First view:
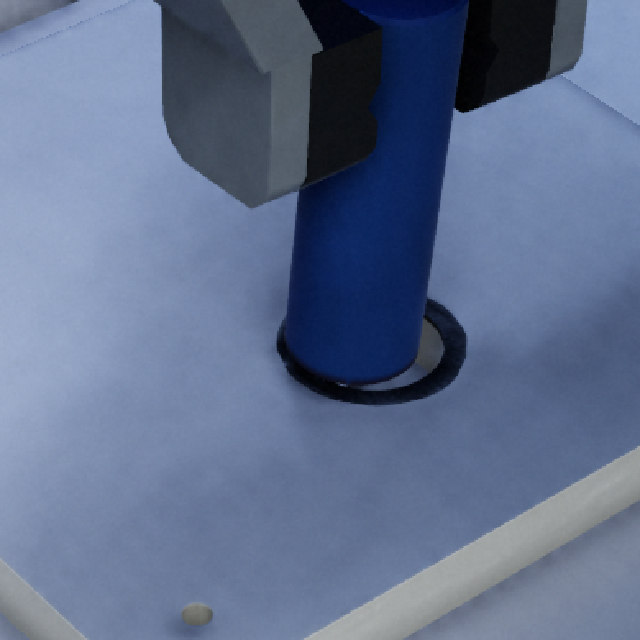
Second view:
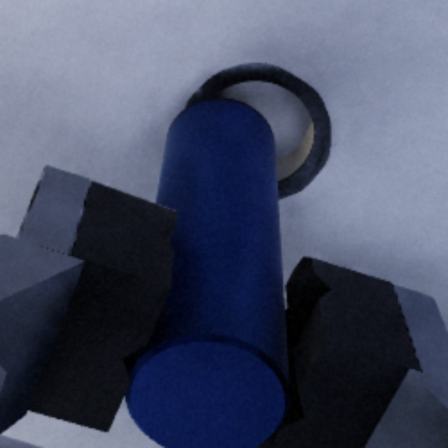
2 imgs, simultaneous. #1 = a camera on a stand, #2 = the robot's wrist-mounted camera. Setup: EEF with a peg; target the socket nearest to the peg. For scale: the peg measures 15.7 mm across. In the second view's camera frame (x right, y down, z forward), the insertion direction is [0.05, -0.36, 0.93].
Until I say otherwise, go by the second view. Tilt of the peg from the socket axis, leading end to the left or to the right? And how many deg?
1° left
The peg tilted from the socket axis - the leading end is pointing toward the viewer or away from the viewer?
toward
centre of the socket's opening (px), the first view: [371, 343]
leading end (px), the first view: [351, 343]
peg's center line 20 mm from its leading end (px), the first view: [368, 205]
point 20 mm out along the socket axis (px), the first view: [376, 204]
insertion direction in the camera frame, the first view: [-0.02, 0.71, 0.71]
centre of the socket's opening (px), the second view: [255, 135]
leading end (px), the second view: [220, 145]
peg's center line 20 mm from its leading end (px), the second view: [216, 224]
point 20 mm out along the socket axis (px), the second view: [255, 201]
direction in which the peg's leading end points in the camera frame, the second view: [0.04, -0.43, 0.90]
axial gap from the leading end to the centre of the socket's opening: 3.5 mm
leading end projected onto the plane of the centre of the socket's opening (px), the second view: [221, 134]
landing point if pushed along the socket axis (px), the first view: [350, 367]
